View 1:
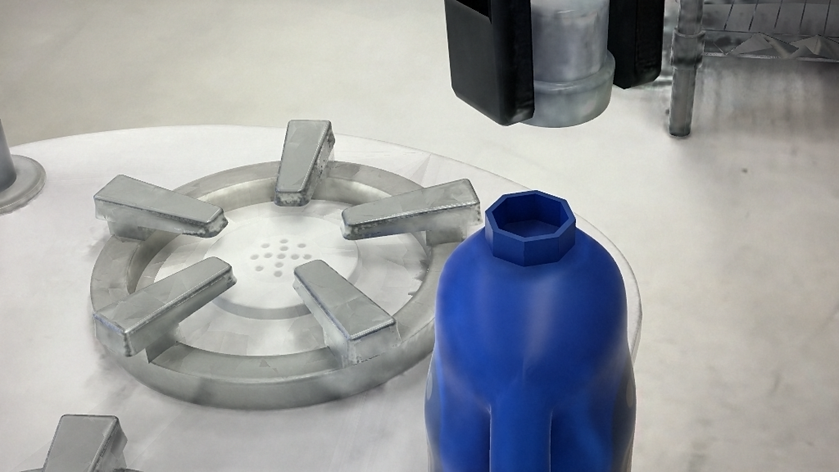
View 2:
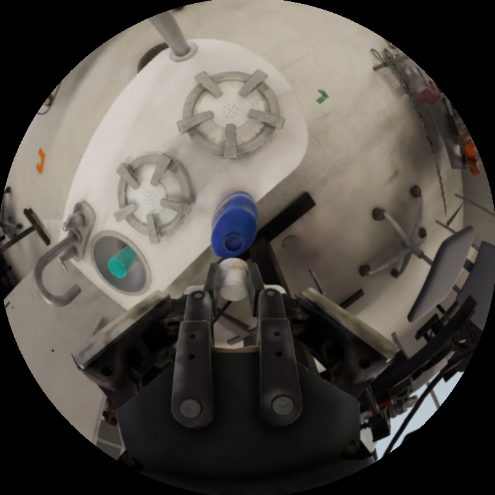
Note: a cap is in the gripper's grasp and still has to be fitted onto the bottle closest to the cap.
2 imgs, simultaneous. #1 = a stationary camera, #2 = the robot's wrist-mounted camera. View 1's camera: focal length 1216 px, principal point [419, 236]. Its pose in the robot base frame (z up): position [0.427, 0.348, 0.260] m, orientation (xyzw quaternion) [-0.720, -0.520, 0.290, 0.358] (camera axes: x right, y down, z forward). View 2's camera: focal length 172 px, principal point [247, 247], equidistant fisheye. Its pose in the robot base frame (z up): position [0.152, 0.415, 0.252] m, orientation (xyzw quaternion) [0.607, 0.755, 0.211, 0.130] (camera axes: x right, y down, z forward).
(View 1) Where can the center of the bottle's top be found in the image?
[530, 214]
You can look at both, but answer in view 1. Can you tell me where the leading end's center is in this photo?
[547, 93]
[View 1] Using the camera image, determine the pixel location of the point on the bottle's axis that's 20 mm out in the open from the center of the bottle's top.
[530, 134]
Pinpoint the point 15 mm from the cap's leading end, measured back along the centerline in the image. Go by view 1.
[554, 27]
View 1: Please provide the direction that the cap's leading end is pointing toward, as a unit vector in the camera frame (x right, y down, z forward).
[-0.02, 0.76, 0.65]
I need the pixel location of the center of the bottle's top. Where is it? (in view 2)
[233, 244]
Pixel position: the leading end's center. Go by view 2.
[233, 269]
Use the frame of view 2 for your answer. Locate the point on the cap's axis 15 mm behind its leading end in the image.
[233, 284]
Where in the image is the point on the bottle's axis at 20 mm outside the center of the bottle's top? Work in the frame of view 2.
[233, 255]
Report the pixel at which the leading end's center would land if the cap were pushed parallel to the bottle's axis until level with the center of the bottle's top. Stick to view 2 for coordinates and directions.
[233, 249]
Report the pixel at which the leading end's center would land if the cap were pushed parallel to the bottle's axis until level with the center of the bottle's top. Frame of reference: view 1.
[545, 227]
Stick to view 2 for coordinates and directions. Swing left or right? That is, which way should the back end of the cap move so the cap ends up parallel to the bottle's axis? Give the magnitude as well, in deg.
1° left
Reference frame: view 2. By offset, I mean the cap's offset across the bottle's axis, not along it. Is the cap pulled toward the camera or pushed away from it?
pushed
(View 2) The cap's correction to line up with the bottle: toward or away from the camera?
Toward
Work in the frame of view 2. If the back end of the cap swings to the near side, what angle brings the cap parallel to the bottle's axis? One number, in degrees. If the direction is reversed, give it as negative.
+7
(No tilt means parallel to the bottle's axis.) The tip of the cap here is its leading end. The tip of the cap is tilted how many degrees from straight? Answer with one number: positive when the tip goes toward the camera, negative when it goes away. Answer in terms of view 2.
+7°
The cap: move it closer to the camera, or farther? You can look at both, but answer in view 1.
Farther
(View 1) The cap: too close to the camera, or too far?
Too close
